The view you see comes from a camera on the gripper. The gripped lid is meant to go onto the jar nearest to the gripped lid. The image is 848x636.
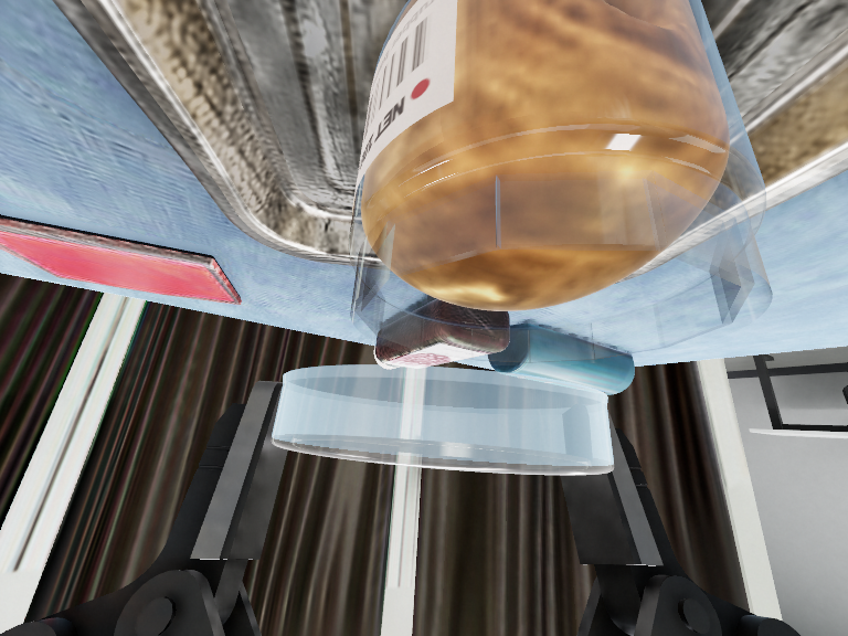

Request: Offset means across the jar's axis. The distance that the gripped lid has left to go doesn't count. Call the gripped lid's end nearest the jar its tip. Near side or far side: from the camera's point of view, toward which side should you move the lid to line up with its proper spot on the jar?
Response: Near side
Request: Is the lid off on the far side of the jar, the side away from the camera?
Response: Yes
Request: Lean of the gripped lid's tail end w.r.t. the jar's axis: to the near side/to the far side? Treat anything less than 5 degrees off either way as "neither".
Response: neither
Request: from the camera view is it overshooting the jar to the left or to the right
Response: to the left
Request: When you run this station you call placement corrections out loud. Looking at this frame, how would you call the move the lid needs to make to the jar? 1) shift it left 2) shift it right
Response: 2
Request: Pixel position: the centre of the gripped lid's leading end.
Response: (439, 395)
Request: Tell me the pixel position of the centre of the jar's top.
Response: (521, 331)
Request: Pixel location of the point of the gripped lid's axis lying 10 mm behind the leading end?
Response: (437, 432)
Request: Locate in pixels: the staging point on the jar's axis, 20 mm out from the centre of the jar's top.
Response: (524, 422)
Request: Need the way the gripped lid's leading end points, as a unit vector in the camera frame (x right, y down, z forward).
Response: [0.07, -0.94, 0.34]
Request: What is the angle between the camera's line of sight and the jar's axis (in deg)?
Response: 73.7
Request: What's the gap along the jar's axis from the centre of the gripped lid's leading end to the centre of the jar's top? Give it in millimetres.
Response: 13.7 mm
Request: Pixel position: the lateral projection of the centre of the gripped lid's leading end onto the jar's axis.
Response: (523, 391)
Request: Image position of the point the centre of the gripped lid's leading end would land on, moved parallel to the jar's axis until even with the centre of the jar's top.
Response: (441, 348)
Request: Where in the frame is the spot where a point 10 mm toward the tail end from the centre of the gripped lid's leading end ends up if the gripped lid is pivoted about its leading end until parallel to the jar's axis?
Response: (438, 432)
